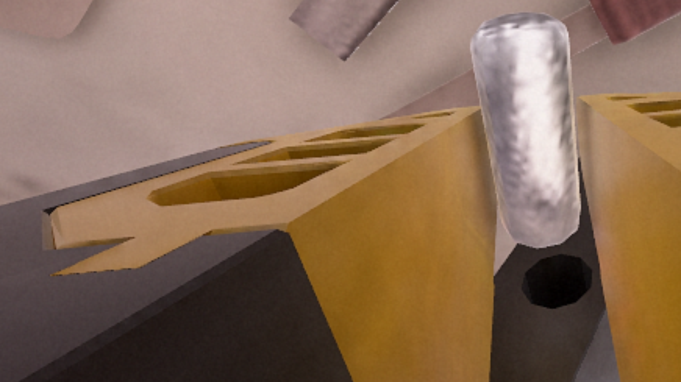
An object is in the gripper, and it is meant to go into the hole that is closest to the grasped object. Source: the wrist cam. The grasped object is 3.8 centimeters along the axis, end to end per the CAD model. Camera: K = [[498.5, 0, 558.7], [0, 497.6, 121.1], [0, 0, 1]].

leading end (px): (543, 226)
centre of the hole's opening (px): (557, 279)
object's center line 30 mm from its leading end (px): (524, 72)
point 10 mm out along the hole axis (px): (548, 241)
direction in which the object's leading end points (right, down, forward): [0.08, 0.86, 0.51]
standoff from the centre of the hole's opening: 18.0 mm
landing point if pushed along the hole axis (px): (559, 299)
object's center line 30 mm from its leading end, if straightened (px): (508, 69)
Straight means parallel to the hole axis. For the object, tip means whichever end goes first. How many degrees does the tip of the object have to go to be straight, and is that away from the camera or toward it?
4.4°, toward the camera
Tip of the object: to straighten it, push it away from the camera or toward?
Toward
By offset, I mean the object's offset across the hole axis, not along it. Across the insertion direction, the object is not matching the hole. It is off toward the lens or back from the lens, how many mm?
Toward the lens, 5.2 mm.
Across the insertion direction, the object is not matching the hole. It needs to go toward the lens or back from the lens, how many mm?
Back from the lens, 5.2 mm.
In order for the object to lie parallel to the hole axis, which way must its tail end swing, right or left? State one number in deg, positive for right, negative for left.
-4.2
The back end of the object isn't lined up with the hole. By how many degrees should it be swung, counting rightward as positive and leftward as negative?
-4.2°
